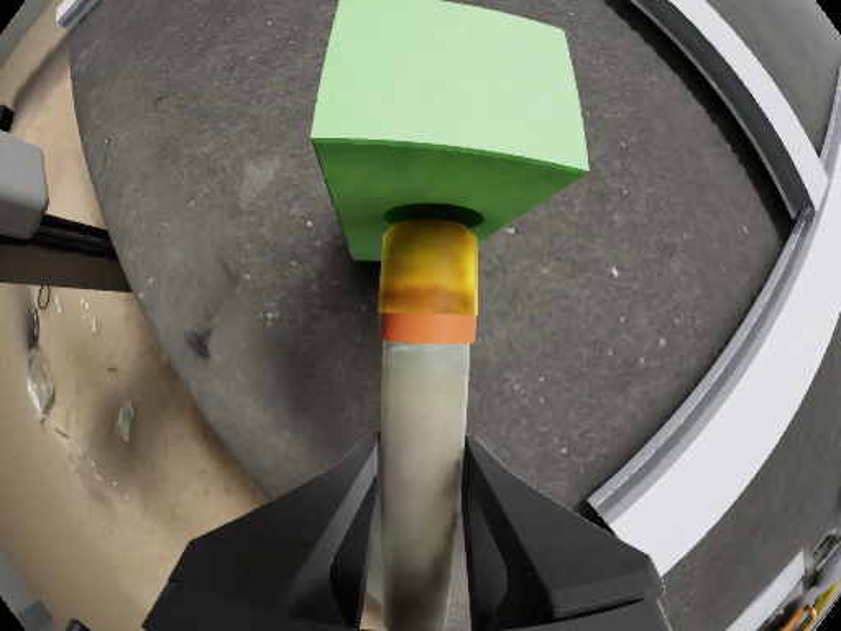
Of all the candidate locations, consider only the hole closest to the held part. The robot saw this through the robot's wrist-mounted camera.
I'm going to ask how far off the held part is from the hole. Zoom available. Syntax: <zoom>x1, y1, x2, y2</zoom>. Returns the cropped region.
<zoom>270, 160, 680, 570</zoom>
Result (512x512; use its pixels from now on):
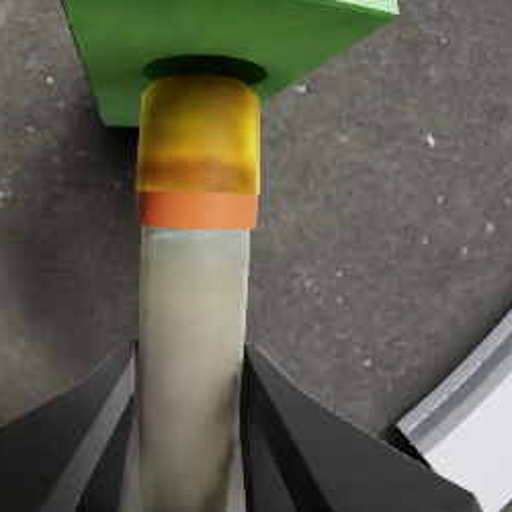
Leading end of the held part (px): (200, 87)
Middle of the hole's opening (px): (204, 74)
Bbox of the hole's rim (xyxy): [141, 54, 268, 89]
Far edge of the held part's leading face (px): (200, 100)
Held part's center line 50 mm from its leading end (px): (193, 295)
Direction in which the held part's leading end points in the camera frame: [0.04, -1.00, 0.01]
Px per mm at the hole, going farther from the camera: 1.1
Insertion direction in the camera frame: [0.03, -1.00, 0.00]
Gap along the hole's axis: 3 mm
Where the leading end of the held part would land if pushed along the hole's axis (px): (201, 76)
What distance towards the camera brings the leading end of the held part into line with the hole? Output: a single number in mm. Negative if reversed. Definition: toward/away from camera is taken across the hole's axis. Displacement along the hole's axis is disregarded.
2
